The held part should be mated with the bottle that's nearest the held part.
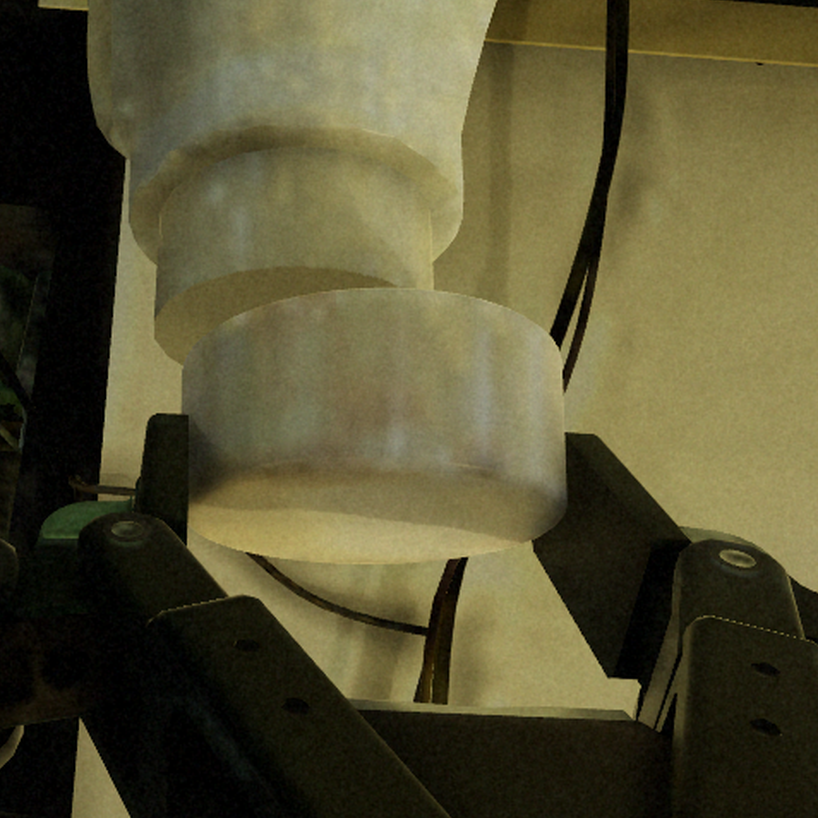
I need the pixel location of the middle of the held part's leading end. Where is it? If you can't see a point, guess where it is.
(365, 371)

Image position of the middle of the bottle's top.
(292, 336)

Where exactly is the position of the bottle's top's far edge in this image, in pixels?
(296, 390)

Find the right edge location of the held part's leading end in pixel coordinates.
(556, 369)

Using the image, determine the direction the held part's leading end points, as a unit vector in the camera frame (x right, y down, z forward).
[0.04, -0.95, 0.30]

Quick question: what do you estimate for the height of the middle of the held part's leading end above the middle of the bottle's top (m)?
0.0187

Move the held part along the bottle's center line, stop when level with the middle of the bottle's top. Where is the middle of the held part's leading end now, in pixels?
(364, 272)

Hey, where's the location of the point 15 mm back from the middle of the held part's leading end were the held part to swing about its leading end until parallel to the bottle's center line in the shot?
(367, 456)

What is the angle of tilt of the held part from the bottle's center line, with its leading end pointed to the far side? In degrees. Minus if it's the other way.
0.0

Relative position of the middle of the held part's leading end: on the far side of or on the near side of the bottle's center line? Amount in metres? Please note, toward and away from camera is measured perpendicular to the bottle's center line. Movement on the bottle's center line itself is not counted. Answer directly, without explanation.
0.0248 m to the near side

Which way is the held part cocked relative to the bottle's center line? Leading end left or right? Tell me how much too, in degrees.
0.3 degrees right
